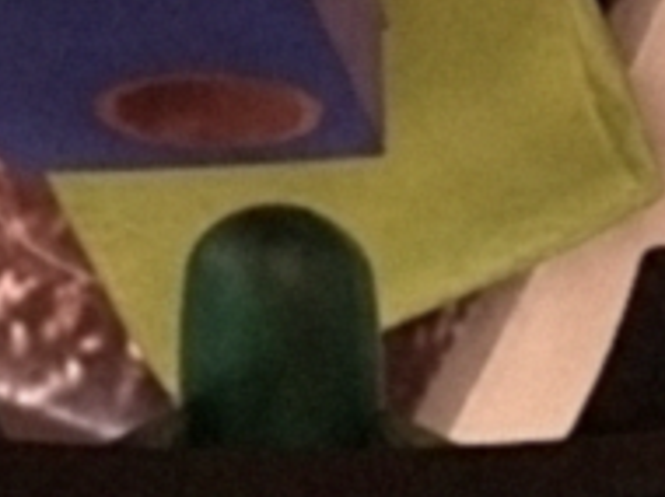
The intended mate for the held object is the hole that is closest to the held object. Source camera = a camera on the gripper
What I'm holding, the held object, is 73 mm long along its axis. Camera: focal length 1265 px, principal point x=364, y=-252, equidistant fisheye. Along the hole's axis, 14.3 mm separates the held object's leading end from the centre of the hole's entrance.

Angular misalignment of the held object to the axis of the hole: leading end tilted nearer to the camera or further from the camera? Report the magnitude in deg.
Further, 1 deg
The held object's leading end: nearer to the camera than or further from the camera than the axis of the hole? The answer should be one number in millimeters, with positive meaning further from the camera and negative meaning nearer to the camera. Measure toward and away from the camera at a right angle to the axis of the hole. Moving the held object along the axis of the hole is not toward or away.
-3
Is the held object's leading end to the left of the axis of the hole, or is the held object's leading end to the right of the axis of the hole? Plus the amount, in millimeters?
Right, 10 mm
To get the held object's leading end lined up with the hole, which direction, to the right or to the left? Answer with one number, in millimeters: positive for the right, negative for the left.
-10
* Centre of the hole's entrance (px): x=208, y=114
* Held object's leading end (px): x=277, y=206
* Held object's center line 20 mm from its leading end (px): x=276, y=349
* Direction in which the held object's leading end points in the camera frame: [-0.02, -0.81, 0.59]
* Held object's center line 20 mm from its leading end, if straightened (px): x=278, y=350
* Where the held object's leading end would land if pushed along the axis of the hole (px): x=276, y=108
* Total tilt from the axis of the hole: 1 deg
